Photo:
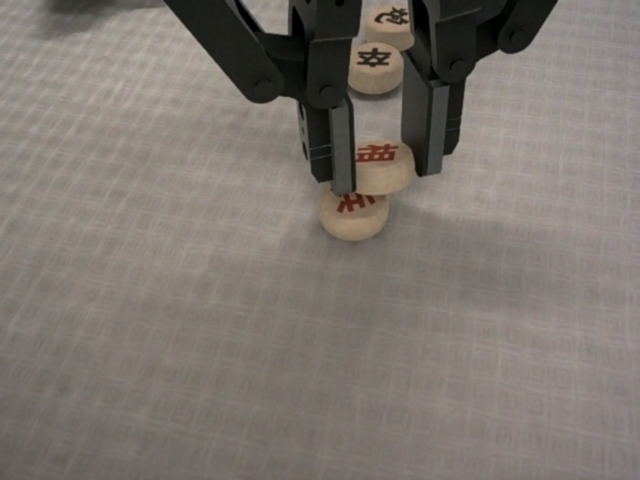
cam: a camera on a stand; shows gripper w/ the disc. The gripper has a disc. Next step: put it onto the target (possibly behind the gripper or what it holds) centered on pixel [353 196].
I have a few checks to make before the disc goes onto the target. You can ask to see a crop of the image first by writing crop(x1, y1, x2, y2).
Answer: crop(260, 90, 480, 310)
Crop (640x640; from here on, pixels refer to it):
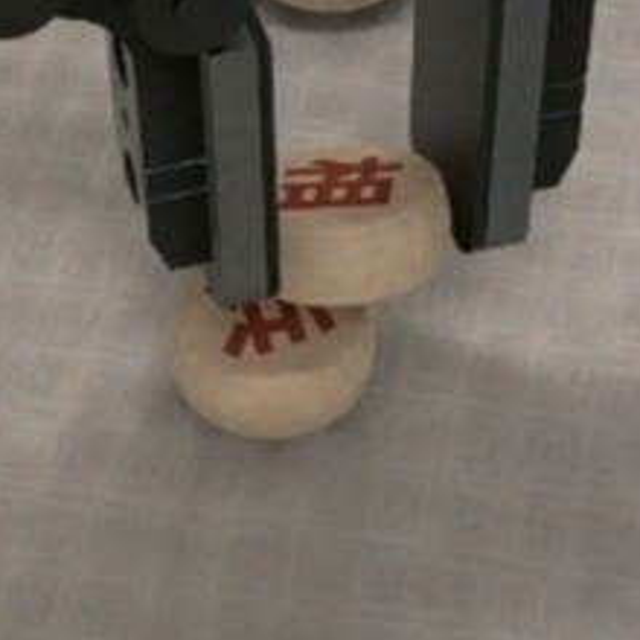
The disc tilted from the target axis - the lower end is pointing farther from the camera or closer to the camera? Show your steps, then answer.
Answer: Lower end at (348, 266)
10 mm back along its center line: (340, 188)
If it were straight, that would be at (348, 202)
The difference has a component of 17.5 px farther from the camera
At about 5.82 px/mm, that's 17.5 / 5.82 = 3.0 mm
Its top leans asin(3.0 / 10) = 17° that way, so its lower end points closer to the camera
Answer: closer
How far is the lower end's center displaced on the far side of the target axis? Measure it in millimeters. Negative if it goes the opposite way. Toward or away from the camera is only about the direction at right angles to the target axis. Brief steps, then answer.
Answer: Lower end at (348, 266), target at (270, 310)
Gap along the axis ≈ 4.6 mm
Pushed straight on, it lands at (348, 294)
Its miss has a component of 14.0 px farther from the camera
Scale that way ≈ 5.89 px/mm
Offset = 14.0 / 5.89 = 2.4 mm
Answer: 2.4
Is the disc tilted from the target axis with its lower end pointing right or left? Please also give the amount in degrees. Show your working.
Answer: Lower end at (348, 266)
10 mm back along its center line: (340, 188)
If it were straight, that would be at (348, 202)
The difference has a component of 7.2 px left
At about 8.73 px/mm, that's 7.2 / 8.73 = 0.8 mm
Its top leans asin(0.8 / 10) = 5° that way, so its lower end points right
Answer: right, 5°
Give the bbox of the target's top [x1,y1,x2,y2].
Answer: [173, 243, 369, 380]
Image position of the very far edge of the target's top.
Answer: (270, 243)
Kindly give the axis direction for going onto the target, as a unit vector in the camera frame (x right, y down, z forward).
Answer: [0.06, 0.67, 0.74]
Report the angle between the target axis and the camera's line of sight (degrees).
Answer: 46°
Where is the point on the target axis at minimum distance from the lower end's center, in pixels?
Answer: (269, 281)
